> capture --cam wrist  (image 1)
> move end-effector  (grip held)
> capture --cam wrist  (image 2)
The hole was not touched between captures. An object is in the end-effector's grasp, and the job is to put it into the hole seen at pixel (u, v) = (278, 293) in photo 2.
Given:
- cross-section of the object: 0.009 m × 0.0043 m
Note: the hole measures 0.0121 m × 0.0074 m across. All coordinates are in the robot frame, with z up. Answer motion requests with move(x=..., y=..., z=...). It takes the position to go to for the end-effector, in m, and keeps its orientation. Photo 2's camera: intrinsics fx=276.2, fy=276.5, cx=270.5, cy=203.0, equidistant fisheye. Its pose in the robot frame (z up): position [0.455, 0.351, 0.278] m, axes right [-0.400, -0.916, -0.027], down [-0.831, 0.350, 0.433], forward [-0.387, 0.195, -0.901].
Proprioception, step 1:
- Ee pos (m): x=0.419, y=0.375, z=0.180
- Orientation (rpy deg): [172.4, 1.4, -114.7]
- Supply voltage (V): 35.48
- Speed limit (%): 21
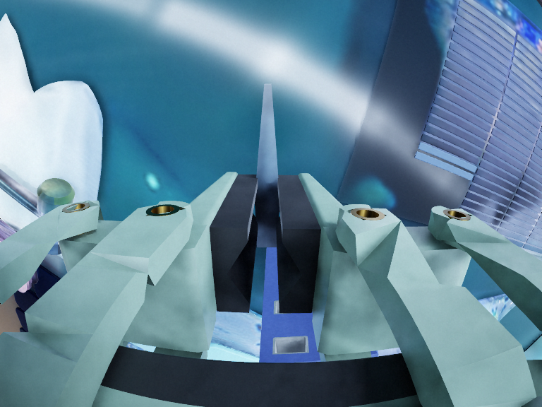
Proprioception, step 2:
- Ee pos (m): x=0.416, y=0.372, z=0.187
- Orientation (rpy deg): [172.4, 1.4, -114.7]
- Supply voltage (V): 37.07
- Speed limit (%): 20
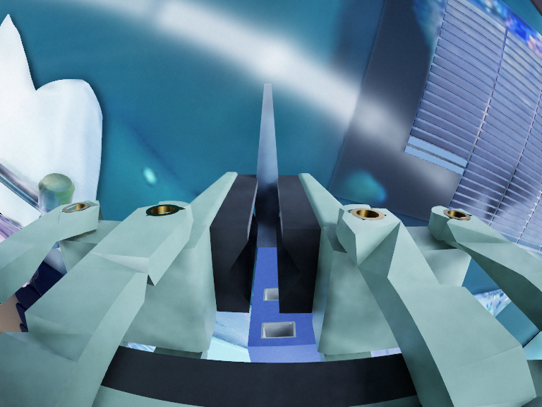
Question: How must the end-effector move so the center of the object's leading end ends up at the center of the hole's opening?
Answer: move(x=0.389, y=0.378, z=0.187)
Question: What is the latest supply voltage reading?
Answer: 37.07 V
